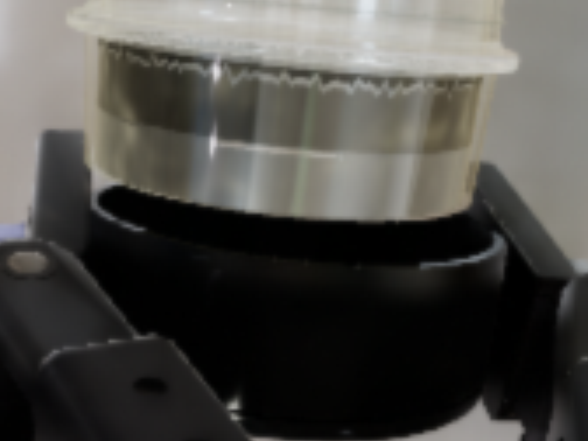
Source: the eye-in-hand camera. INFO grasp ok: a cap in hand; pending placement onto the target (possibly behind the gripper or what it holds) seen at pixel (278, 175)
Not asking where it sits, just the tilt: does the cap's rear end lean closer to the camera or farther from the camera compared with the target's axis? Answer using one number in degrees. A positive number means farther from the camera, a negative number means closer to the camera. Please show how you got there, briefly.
Leading end at (296, 214)
20 mm back along its center line: (278, 362)
If it were straight, that would be at (277, 361)
The difference has a component of 0.8 px closer to the camera
At about 2.48 px/mm, that's 0.8 / 2.48 = 0.3 mm
Its rear end leans asin(0.3 / 20) = 1° that way, so its leading end points farther from the camera
Answer: -1
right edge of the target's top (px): (471, 196)
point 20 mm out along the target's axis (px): (259, 328)
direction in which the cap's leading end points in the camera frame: [0.07, -0.99, -0.12]
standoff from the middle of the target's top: 5.2 mm
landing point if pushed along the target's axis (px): (301, 174)
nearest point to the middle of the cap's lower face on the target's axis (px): (273, 217)
